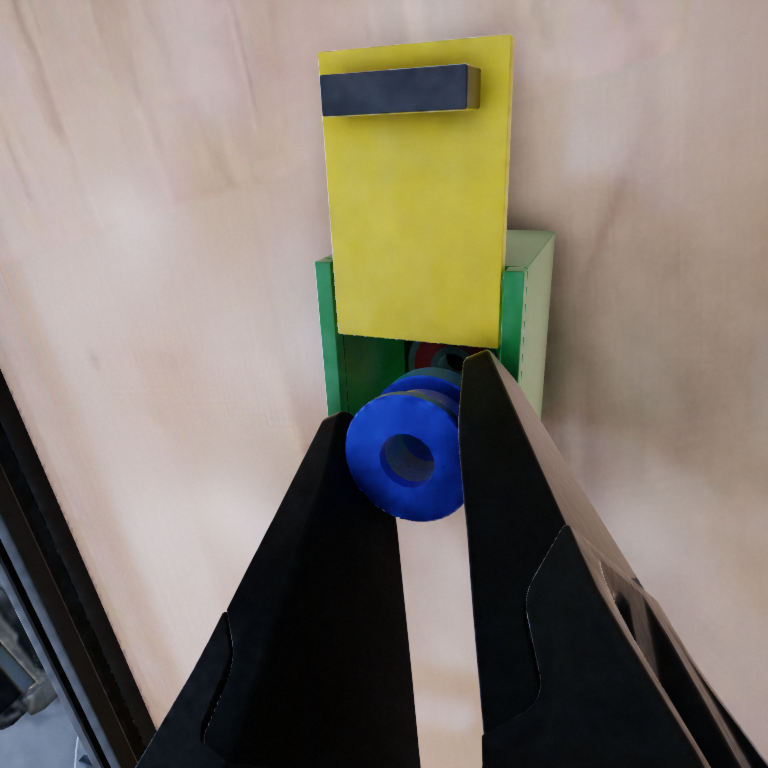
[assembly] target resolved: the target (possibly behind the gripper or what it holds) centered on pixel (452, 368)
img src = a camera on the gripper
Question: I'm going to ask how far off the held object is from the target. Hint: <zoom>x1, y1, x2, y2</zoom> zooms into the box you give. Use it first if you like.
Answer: <zoom>330, 290, 610, 570</zoom>
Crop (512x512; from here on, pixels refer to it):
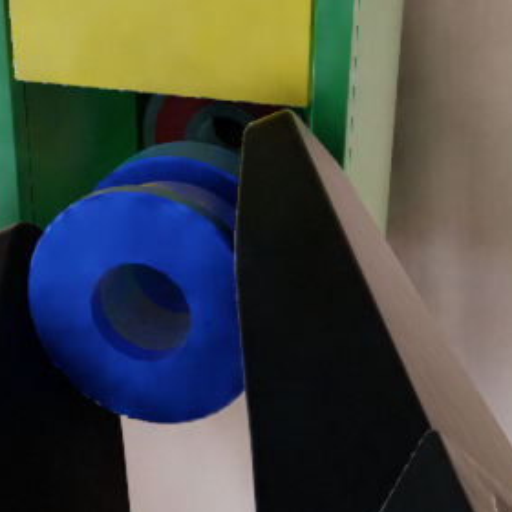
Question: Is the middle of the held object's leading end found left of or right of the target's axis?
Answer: right
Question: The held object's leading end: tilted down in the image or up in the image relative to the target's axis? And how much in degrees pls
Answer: down, 5 degrees
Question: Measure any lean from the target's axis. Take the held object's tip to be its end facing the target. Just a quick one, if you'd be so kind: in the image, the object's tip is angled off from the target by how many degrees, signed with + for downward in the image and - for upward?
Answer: +5°
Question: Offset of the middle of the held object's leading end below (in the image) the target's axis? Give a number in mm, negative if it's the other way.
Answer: 1
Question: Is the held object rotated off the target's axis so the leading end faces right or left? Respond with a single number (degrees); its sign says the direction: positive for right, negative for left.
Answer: 1
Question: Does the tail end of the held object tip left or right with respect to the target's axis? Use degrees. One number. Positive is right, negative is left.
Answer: -1
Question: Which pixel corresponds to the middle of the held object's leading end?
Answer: [196, 247]
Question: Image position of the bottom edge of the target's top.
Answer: [219, 220]
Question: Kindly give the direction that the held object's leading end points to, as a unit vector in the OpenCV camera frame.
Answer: [0.39, -0.31, 0.87]
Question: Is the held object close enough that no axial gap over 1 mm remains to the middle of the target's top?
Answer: no
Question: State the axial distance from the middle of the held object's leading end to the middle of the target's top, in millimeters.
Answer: 23 mm
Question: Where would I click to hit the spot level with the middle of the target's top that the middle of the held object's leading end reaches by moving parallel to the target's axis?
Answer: [258, 152]
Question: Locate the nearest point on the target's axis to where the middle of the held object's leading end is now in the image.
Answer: [154, 234]
